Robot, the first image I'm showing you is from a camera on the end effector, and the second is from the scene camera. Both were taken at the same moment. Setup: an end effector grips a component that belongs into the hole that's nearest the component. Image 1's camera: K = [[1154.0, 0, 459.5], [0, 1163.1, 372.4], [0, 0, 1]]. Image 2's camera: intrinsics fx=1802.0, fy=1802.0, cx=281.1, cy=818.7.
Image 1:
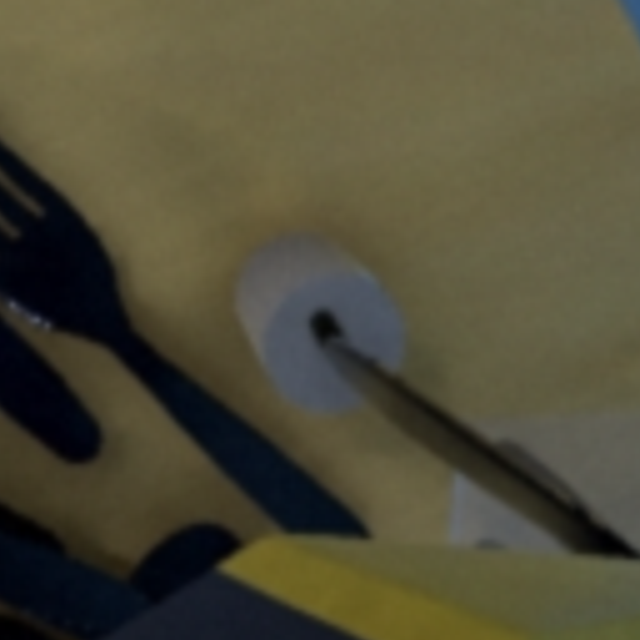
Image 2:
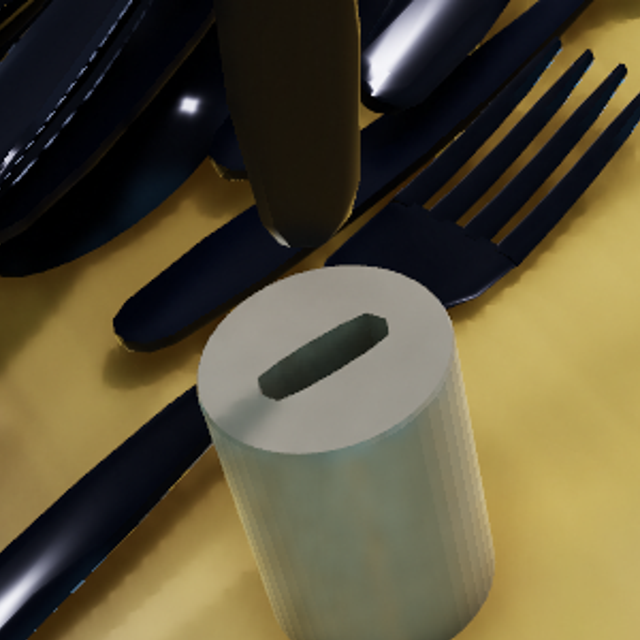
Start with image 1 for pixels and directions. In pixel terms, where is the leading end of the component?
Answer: (334, 356)
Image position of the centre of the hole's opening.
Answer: (335, 345)
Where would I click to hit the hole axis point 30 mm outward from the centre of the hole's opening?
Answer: (375, 400)
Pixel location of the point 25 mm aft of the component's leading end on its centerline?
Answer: (383, 393)
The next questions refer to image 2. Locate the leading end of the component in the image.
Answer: (317, 235)
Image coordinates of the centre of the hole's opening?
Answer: (323, 356)
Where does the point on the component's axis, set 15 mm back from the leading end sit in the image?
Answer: (298, 114)
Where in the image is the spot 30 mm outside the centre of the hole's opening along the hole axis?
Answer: (257, 111)
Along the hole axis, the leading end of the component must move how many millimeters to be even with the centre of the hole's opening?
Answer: 13 mm
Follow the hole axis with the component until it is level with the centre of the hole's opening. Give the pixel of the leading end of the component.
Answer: (341, 331)
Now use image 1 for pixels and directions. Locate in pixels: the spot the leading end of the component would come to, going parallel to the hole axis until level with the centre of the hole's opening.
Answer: (319, 335)
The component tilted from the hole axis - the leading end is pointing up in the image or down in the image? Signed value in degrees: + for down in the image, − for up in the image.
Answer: +4.0
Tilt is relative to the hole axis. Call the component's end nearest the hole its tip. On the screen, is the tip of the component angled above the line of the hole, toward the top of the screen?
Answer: No
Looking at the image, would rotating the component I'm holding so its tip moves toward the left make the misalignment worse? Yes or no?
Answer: Yes
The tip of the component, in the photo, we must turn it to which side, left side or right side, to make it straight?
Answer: right
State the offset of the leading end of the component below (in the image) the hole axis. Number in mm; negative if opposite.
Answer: -2
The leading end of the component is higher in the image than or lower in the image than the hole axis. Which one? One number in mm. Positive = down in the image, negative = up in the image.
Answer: -2
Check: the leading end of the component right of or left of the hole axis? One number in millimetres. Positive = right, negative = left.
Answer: -3
